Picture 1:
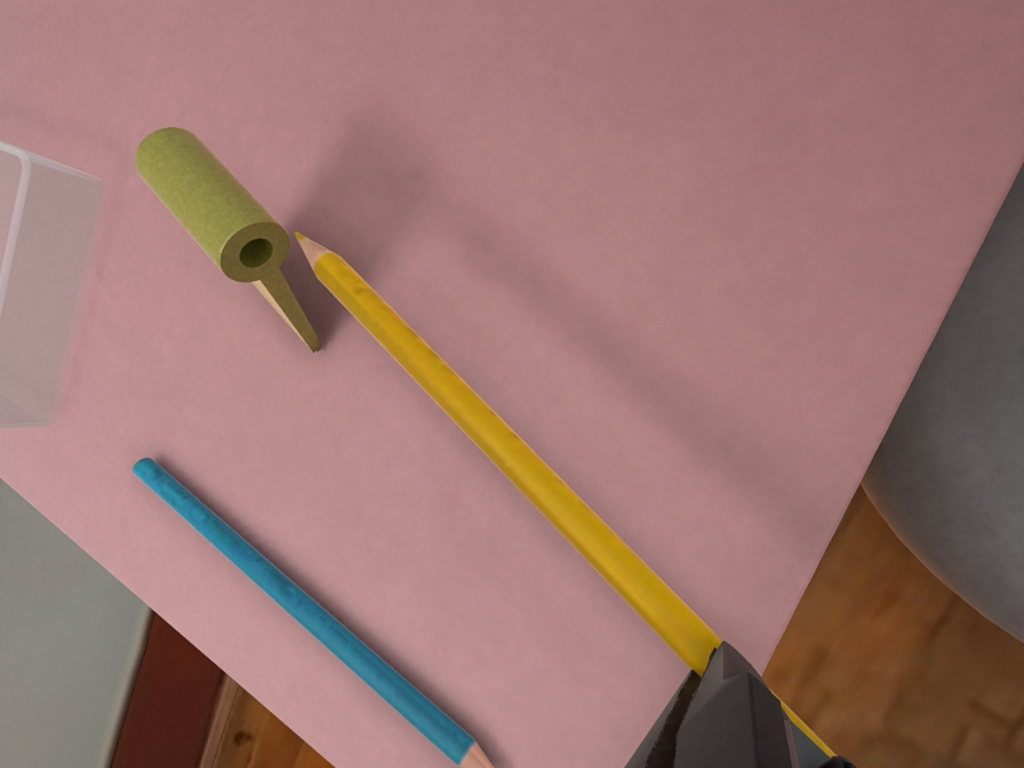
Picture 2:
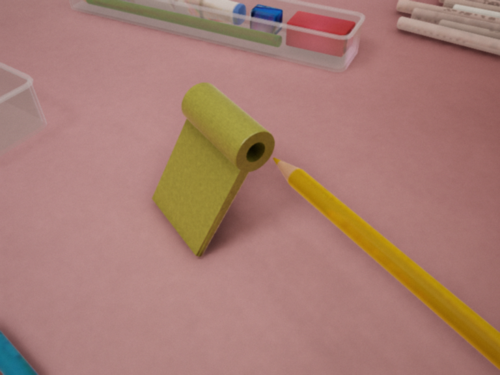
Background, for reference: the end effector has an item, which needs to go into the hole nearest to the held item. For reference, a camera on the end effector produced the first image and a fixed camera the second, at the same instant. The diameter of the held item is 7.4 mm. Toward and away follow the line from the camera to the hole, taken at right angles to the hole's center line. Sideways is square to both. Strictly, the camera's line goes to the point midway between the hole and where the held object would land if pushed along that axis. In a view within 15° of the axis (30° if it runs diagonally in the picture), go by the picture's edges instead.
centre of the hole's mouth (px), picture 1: (256, 253)
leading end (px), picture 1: (295, 232)
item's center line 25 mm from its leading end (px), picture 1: (356, 295)
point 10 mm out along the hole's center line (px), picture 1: (279, 279)
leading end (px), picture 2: (273, 158)
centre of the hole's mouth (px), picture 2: (255, 152)
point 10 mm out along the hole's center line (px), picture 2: (272, 167)
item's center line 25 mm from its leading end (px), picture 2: (317, 195)
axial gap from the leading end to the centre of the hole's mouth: 0.000 m
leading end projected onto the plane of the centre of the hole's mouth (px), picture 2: (273, 157)
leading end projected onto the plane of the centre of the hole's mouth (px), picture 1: (294, 232)

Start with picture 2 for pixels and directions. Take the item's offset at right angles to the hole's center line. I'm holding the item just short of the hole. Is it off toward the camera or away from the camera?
It's off away from the camera.

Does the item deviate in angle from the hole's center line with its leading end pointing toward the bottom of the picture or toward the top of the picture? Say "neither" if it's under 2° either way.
neither

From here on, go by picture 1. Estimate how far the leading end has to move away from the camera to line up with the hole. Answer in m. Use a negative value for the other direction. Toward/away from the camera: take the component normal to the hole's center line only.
-0.003

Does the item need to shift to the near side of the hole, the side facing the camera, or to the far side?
near
